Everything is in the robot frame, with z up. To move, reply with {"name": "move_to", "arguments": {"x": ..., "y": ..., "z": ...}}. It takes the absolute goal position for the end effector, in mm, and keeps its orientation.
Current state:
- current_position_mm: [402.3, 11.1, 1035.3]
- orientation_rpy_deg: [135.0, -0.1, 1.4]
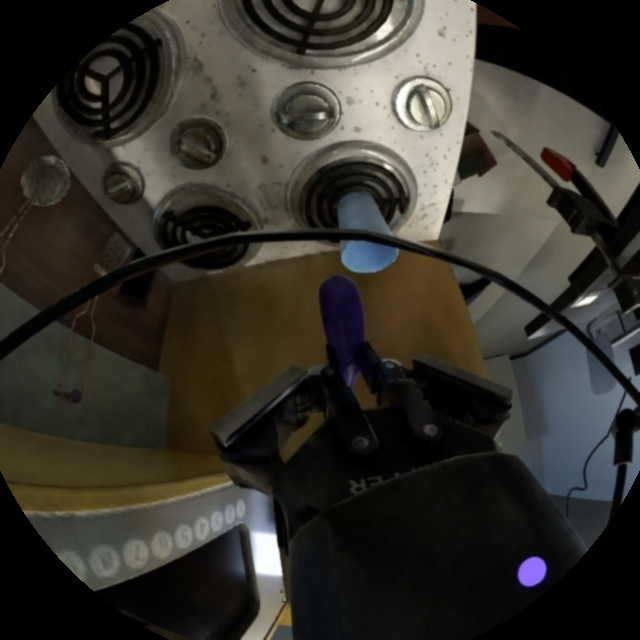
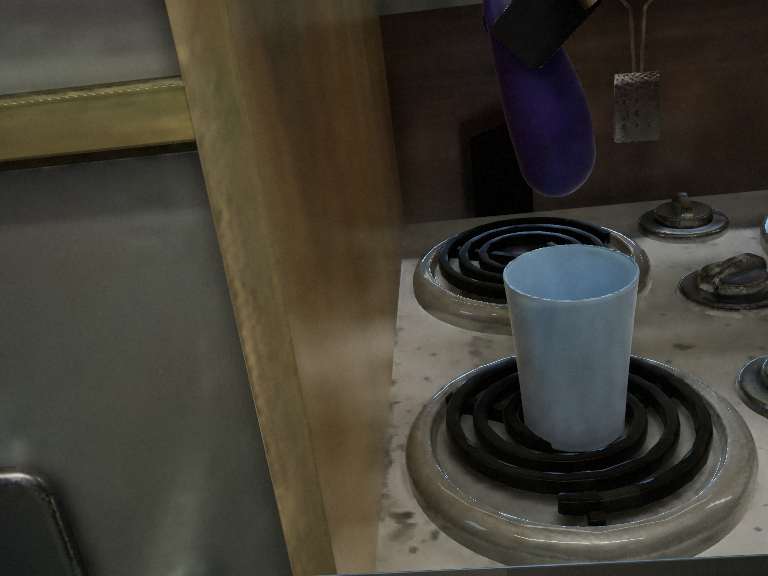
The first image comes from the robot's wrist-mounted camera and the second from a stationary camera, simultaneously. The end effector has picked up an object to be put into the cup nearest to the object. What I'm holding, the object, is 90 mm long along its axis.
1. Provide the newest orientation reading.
[135.0, -0.1, 1.4]
